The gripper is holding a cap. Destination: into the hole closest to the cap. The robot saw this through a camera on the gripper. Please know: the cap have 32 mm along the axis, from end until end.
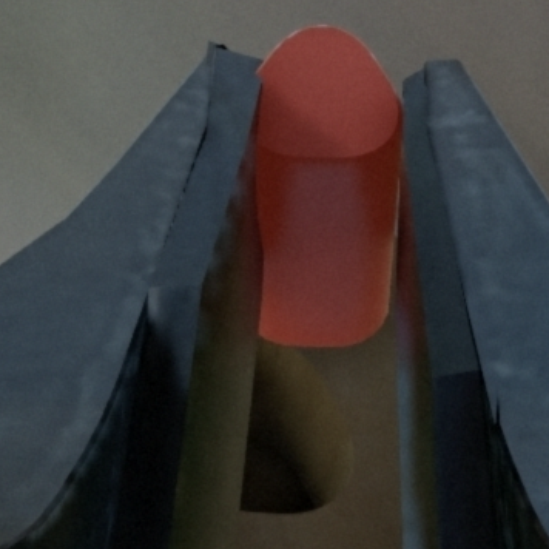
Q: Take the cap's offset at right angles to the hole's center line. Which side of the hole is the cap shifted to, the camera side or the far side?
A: The far side, 2.8 mm.
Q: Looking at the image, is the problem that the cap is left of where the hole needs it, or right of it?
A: It's right of it.
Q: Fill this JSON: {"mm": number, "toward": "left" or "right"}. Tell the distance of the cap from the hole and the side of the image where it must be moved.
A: {"mm": 2.1, "toward": "left"}
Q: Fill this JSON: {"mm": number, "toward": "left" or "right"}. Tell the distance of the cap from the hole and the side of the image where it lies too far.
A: {"mm": 2.1, "toward": "right"}
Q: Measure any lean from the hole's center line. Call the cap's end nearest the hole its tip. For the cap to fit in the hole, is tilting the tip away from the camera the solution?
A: No
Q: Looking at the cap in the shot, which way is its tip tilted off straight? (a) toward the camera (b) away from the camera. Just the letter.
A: b
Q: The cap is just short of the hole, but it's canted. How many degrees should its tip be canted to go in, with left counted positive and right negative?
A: +5°
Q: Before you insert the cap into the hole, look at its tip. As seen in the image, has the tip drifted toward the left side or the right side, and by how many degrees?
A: The right side, 5 degrees
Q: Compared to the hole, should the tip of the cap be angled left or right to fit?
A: Left.
